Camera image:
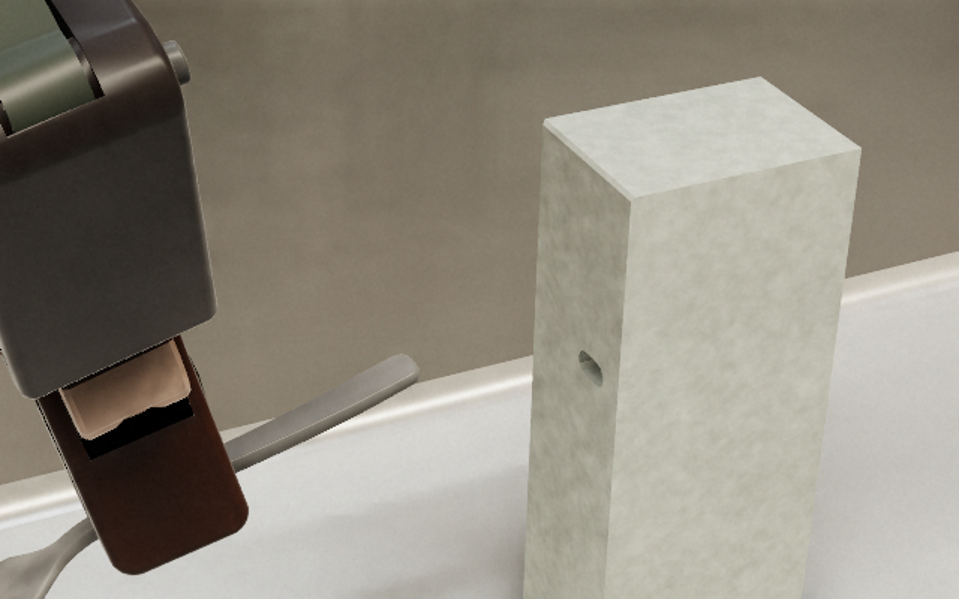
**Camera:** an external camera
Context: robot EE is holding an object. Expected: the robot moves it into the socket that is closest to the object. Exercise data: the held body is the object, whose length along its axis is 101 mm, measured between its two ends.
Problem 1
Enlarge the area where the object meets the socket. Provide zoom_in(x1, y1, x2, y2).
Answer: zoom_in(140, 69, 670, 599)
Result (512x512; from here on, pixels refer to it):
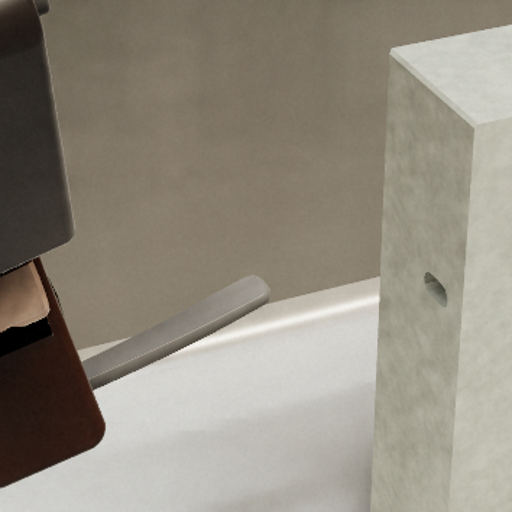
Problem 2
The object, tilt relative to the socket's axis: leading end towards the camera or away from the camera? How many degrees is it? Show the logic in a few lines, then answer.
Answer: If it were straight, the object would be seen about 70° from end-on
It's seen about 80° from end-on
Its back end leans 80 - 70 = 10° away from the camera, so its leading end points towards the camera
=> towards, 10 deg
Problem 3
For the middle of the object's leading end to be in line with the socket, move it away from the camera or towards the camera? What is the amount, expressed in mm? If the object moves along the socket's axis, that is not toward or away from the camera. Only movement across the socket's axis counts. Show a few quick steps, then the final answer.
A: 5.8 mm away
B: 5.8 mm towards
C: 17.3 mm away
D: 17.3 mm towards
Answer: Leading end at (266, 284), socket at (435, 289)
Gap along the axis ≈ 26.1 mm
Pushed straight in, it lands at (410, 249)
Its miss has a component of 15.0 px away from the camera
Scale that way ≈ 2.57 px/mm
Offset = 15.0 / 2.57 = 5.8 mm
=> B
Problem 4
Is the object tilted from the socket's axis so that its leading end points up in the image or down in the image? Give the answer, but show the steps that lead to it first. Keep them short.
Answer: Leading end at (266, 284)
20 mm back along its center line: (156, 343)
If it were straight, that would be at (150, 312)
The difference has a component of 31.3 px down in the image
At about 6.36 px/mm, that's 31.3 / 6.36 = 4.9 mm
Its back end leans asin(4.9 / 20) = 14° that way, so its leading end points up in the image
=> up
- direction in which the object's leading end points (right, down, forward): [0.86, -0.46, 0.21]
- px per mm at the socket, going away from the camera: 2.6
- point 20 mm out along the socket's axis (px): (325, 317)
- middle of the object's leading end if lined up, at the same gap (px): (290, 326)
